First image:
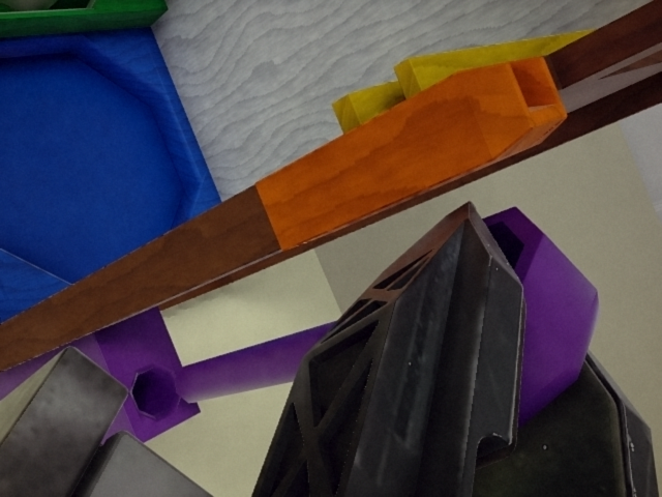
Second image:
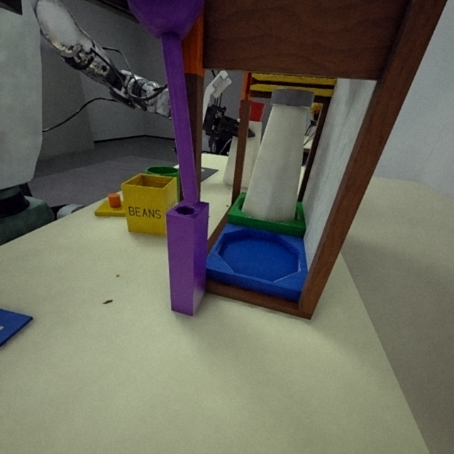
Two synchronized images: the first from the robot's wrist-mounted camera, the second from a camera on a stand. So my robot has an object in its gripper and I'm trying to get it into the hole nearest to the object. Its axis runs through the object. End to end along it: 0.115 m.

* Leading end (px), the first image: [187, 384]
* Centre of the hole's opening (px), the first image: [156, 391]
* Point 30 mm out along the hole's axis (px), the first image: [225, 371]
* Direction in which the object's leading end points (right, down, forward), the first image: [-0.56, 0.24, 0.79]
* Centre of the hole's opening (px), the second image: [186, 210]
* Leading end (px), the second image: [191, 202]
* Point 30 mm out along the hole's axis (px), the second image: [185, 165]
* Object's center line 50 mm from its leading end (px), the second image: [180, 114]
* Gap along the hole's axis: 7.3 mm
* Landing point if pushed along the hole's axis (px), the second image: [191, 212]
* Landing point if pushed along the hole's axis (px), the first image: [172, 389]
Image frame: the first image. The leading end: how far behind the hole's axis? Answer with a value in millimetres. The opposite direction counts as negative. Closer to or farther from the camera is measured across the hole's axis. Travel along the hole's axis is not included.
+4.6
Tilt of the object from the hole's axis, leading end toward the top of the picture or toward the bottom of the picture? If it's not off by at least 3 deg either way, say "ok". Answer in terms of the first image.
ok
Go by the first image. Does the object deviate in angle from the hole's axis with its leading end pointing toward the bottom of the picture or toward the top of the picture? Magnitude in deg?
Up, 1 deg
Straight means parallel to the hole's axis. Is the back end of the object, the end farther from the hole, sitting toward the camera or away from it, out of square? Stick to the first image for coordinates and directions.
Toward the camera
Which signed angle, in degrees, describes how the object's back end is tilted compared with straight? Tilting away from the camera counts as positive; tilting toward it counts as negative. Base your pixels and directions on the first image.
-8°
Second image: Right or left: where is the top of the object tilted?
left
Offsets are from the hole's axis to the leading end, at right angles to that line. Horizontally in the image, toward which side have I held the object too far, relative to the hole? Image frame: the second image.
The right.
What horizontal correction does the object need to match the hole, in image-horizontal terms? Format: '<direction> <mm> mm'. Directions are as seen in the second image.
left 3.6 mm
